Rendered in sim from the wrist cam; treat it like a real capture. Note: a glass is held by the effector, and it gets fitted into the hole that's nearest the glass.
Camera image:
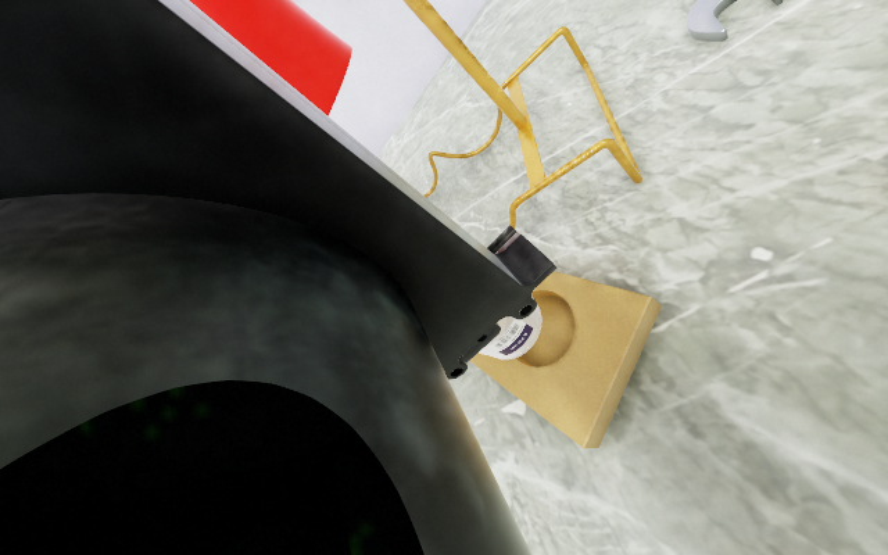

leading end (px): (509, 325)
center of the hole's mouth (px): (536, 327)
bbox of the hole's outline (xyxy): [504, 290, 575, 367]
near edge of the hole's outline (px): (572, 340)
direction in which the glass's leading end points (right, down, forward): [0.68, 0.45, 0.58]
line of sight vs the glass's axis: 39°
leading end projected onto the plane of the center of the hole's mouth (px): (518, 328)
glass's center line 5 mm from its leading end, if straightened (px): (505, 323)
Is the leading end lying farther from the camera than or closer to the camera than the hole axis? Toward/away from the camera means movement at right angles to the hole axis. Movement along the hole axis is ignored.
farther
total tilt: 8°
